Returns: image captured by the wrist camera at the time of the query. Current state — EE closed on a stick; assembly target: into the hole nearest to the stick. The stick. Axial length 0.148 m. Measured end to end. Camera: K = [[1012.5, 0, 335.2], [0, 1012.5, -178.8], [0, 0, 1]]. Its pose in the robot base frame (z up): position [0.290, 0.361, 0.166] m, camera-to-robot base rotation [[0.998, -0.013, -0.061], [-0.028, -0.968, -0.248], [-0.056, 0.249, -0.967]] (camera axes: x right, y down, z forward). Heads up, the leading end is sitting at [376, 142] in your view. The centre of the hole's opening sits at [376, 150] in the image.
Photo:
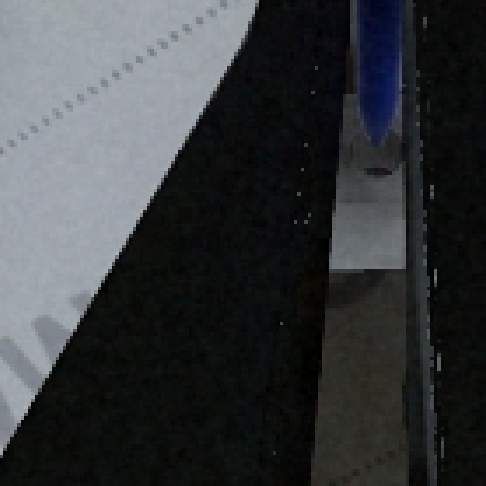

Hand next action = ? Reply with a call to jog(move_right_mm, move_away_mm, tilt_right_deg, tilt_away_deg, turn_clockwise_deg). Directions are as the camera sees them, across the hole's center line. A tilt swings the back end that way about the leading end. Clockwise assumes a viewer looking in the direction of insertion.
jog(0.1, -0.2, 0, 0, 0)

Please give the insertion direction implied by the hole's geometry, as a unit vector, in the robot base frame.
[-0.04, -0.82, -0.57]

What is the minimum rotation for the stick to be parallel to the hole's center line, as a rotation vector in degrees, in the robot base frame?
[0, 0, 0]

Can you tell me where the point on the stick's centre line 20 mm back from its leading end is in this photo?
[378, 82]

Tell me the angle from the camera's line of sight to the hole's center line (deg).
23

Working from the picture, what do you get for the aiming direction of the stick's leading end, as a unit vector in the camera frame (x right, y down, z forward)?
[0.02, 0.65, 0.76]

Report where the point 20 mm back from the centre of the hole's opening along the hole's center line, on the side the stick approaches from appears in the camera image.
[379, 91]

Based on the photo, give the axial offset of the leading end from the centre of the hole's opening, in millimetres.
3

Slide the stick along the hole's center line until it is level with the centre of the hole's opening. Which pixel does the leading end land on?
[376, 149]
